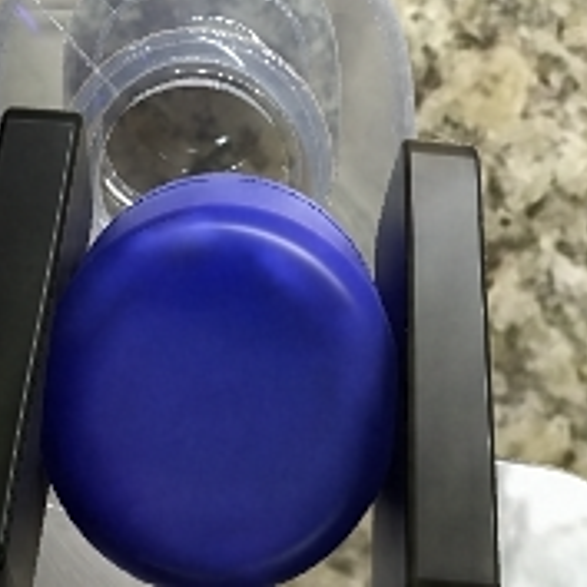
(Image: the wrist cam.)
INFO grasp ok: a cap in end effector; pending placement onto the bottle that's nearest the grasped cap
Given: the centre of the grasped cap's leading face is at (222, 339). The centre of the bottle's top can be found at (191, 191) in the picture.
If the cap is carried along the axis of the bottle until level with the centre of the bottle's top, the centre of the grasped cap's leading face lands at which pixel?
(222, 322)
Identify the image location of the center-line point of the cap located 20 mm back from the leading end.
(218, 399)
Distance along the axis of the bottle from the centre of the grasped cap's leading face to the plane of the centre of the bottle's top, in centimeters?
Hard to tell from nearly end-on: roughly 0.00 to 1.10 cm. A look from the side would settle it.
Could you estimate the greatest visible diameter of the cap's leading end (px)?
341 px
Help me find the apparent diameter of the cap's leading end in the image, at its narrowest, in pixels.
320 px
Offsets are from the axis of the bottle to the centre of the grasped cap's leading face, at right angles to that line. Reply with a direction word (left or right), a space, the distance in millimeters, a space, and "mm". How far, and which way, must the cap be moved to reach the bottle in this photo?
left 3.2 mm
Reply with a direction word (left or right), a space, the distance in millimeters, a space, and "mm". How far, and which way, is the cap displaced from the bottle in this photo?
right 3.2 mm
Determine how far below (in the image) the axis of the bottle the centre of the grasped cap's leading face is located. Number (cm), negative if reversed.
+1.29
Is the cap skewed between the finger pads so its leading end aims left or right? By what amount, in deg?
left, 0.1°
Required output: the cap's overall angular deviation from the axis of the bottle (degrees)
1.6°
